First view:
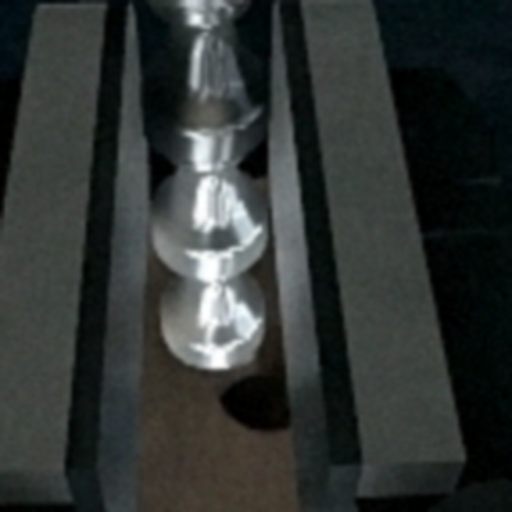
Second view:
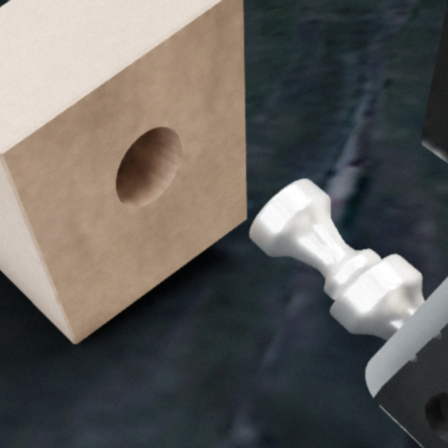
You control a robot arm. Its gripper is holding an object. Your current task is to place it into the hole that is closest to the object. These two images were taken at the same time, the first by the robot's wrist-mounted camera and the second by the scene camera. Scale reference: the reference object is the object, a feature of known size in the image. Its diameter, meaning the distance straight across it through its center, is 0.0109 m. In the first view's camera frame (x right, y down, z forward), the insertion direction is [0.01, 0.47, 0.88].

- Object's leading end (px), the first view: (213, 325)
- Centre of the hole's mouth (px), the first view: (266, 376)
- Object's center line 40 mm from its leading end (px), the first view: (202, 52)
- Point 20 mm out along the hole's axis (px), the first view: (274, 327)
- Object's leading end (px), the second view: (278, 209)
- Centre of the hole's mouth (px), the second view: (149, 168)
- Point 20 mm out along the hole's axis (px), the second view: (237, 223)
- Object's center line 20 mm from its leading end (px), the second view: (383, 303)
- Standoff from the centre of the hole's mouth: 0.0214 m
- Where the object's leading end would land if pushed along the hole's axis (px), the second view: (180, 153)
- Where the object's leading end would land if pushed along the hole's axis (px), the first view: (214, 378)

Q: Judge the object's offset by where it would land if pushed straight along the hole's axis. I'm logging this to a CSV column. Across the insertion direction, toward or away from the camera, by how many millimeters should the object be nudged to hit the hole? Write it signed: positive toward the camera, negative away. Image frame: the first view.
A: -0.7

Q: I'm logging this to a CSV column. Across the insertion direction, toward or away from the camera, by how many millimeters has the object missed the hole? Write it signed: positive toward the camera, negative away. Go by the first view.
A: 0.7

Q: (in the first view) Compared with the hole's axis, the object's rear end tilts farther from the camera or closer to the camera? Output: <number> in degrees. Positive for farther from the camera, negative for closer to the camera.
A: 13.9

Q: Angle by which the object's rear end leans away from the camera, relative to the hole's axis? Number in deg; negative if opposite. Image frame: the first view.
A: 13.9

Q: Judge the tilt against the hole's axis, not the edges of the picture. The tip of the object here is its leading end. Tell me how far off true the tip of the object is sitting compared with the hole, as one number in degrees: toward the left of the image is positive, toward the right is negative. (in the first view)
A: -2.1°

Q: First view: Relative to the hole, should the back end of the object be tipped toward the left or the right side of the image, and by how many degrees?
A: Toward the right side, 2.1 degrees
